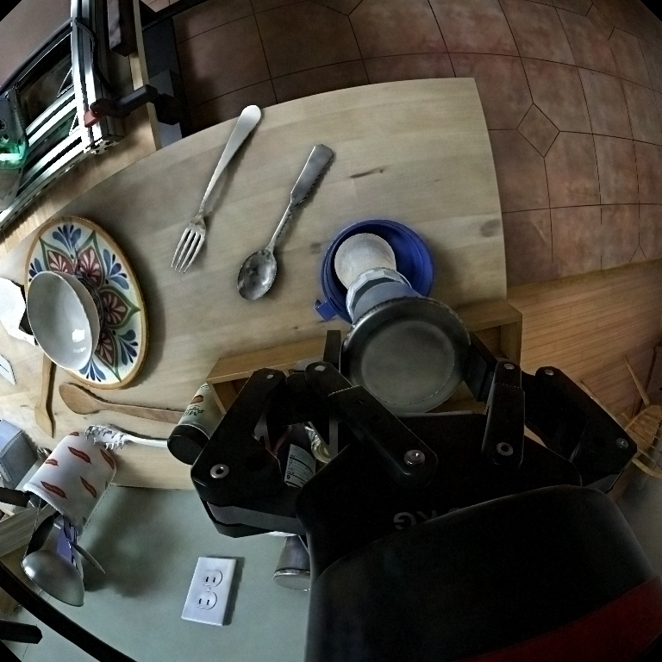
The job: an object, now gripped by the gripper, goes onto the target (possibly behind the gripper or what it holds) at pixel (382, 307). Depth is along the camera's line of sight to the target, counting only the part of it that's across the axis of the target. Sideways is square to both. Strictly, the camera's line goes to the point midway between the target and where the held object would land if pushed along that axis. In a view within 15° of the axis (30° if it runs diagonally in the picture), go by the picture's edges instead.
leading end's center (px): (390, 317)
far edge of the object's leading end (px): (402, 348)
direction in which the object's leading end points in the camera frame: [0.03, -0.39, 0.92]
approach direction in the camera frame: [0.02, -0.41, 0.91]
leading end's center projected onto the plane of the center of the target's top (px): (389, 316)
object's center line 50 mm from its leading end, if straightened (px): (405, 355)

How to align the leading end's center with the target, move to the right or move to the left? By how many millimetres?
left, 2 mm

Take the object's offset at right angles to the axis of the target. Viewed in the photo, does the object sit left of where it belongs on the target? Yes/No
No

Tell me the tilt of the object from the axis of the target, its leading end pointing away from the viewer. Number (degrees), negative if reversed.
2

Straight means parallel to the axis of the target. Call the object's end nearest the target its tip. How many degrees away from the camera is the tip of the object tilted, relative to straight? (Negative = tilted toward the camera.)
2°

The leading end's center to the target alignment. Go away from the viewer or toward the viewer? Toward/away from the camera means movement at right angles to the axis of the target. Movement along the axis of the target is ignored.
toward

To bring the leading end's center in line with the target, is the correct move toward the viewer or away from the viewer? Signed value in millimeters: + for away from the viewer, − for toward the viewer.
-7

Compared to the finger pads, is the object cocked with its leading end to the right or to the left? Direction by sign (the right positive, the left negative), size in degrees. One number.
0
